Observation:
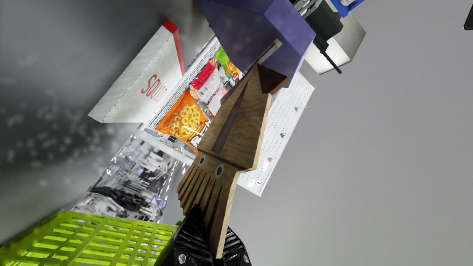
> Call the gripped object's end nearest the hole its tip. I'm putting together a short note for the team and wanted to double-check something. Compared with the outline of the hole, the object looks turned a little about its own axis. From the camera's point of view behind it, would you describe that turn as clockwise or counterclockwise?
Clockwise

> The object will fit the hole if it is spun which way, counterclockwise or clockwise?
counterclockwise

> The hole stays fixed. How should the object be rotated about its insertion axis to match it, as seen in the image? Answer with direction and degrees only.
counterclockwise 12 degrees

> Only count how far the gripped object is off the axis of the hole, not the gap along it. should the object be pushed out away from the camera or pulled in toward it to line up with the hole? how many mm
pulled in toward the camera, 4.8 mm

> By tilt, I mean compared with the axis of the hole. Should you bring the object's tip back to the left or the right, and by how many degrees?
The right, 8°
